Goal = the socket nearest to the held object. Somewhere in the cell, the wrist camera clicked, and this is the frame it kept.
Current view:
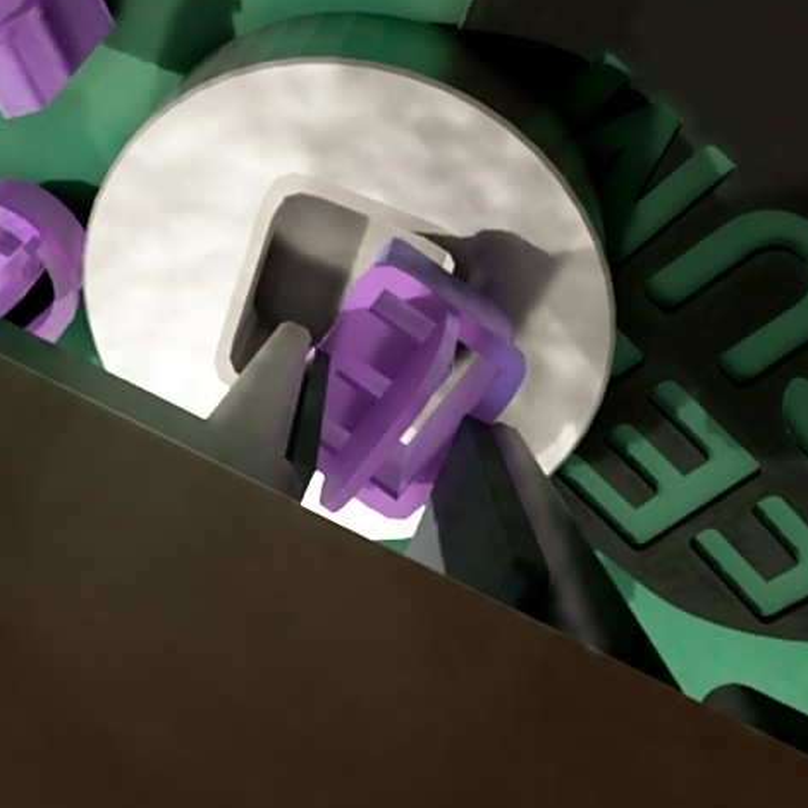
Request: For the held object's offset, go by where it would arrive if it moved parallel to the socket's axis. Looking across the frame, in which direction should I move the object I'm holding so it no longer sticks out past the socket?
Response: To the left.

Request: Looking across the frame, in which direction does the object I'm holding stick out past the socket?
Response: To the right.

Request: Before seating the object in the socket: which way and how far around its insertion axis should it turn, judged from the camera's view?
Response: counterclockwise 14°

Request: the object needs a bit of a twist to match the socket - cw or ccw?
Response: ccw

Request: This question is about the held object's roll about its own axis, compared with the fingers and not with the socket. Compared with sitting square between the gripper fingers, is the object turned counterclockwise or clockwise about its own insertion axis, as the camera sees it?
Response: Clockwise

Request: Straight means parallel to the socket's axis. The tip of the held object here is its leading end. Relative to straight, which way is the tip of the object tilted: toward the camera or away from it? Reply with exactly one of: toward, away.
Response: away

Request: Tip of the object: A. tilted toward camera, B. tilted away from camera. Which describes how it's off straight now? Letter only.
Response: B
